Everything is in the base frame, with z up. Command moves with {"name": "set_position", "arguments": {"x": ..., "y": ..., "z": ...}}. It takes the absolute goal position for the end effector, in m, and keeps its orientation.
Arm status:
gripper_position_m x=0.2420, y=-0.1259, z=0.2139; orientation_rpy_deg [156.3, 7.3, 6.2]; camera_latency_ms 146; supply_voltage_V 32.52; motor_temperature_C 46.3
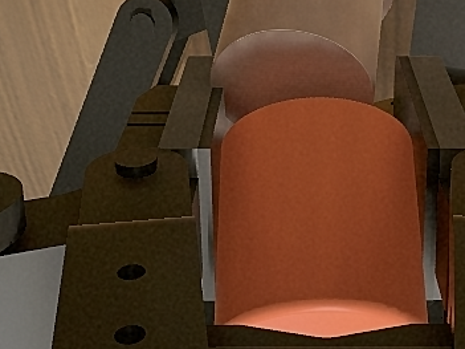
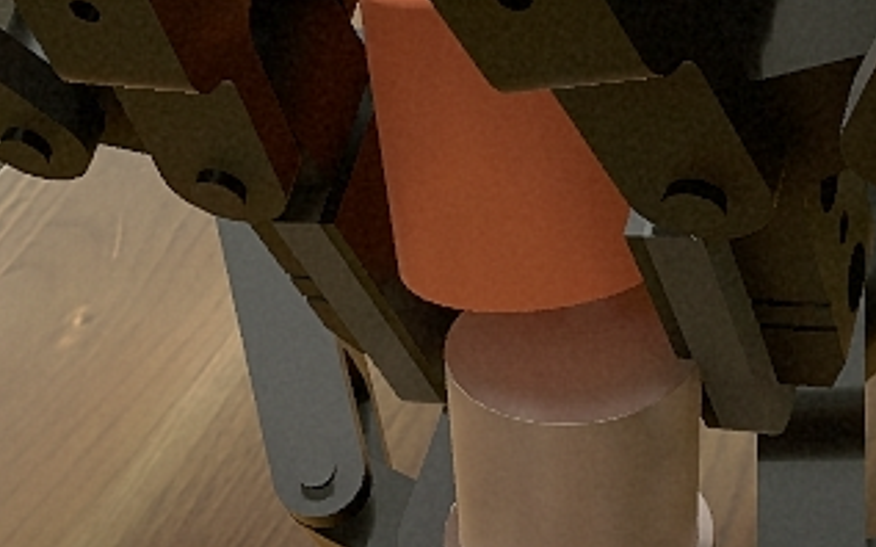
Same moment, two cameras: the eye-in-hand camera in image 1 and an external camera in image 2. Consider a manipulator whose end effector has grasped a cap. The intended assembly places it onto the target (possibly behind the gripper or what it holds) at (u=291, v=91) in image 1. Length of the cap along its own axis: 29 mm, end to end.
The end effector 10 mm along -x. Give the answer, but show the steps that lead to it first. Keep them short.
Now at x=0.2420, y=-0.1259, z=0.2139
Move by x=-0.0100, y=0.0000, z=0.0000
x: 0.2420 - 0.0100 = 0.2320
y: -0.1259 + 0.0000 = -0.1259
z: 0.2139 + 0.0000 = 0.2139
Final answer: {"name": "set_position", "arguments": {"x": 0.2320, "y": -0.1259, "z": 0.2139}}
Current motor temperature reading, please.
46.3 C
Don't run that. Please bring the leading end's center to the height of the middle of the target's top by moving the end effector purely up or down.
{"name": "set_position", "arguments": {"x": 0.2420, "y": -0.1259, "z": 0.2074}}
